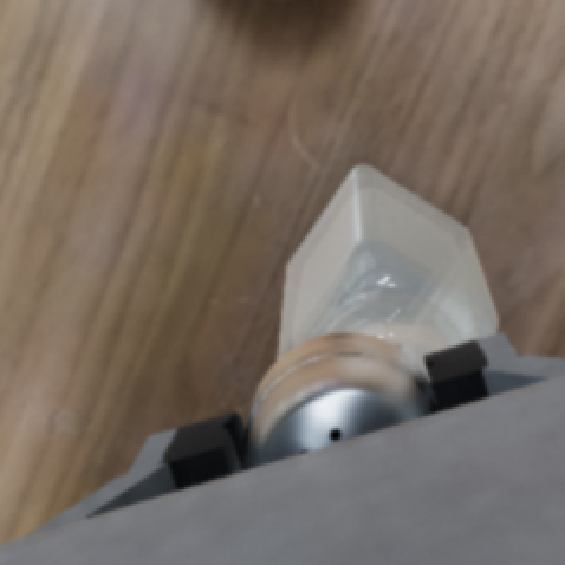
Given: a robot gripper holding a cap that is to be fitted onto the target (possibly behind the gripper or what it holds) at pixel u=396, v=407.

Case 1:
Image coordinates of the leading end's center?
[345, 422]

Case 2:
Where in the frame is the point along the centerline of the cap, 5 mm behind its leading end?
[345, 434]

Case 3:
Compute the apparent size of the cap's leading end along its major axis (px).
189 px

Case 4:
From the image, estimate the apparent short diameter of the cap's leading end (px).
177 px

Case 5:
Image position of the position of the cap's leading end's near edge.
[339, 332]

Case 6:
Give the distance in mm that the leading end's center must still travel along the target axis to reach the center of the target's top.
5.0 mm

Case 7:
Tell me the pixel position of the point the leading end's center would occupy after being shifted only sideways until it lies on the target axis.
[398, 421]

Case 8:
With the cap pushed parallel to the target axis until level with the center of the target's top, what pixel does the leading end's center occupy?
[345, 409]

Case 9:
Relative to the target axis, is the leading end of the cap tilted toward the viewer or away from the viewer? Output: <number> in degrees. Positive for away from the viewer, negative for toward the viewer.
7

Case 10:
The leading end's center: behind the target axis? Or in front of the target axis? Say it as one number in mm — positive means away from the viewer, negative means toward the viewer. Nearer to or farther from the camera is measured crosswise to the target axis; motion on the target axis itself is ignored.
-0.6

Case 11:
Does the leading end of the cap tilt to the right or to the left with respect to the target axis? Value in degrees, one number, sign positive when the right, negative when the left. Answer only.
-1

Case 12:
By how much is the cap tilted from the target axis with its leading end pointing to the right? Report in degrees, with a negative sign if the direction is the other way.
-1
